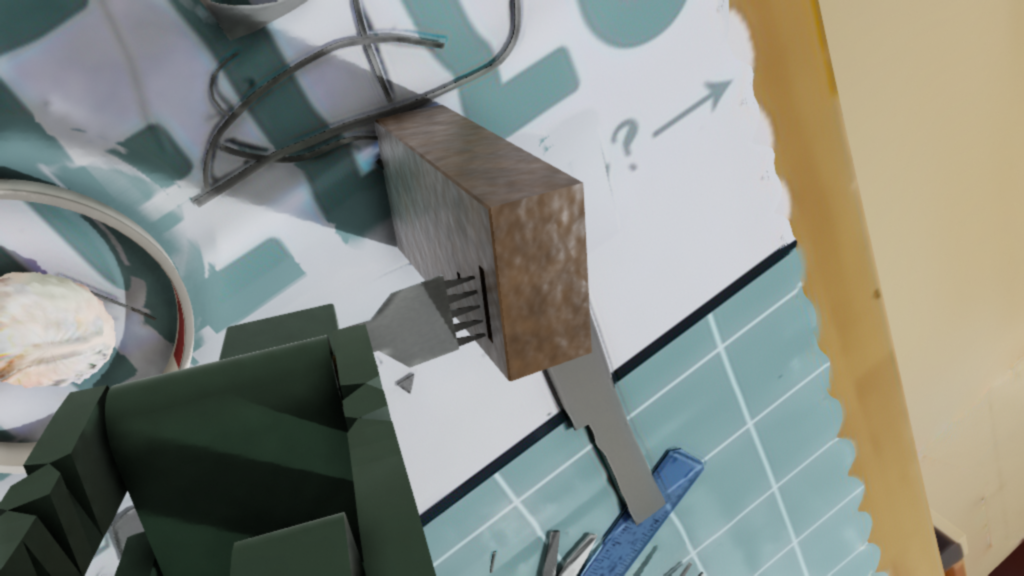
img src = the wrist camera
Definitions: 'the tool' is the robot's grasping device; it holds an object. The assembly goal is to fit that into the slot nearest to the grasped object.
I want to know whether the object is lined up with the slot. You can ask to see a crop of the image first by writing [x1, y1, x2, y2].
[350, 210, 520, 380]
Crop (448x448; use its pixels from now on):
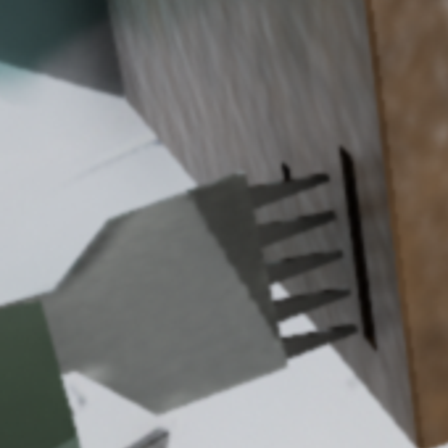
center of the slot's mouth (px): (358, 250)
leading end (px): (344, 251)
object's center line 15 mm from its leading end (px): (195, 296)
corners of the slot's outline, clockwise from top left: (338, 143), (352, 156), (377, 352), (364, 337)
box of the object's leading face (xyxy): [323, 171, 364, 330]
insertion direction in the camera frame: [0.90, -0.28, 0.33]
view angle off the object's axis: 72°
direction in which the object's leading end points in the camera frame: [0.90, -0.27, 0.35]

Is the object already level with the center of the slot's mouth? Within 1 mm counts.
yes
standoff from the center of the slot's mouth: 0.5 mm
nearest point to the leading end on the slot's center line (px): (354, 251)
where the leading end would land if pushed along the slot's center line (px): (348, 250)

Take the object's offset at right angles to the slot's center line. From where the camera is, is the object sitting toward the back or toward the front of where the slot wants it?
back

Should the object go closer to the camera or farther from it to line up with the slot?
Closer

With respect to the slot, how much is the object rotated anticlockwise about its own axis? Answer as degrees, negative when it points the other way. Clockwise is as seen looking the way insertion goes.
18
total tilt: 1°
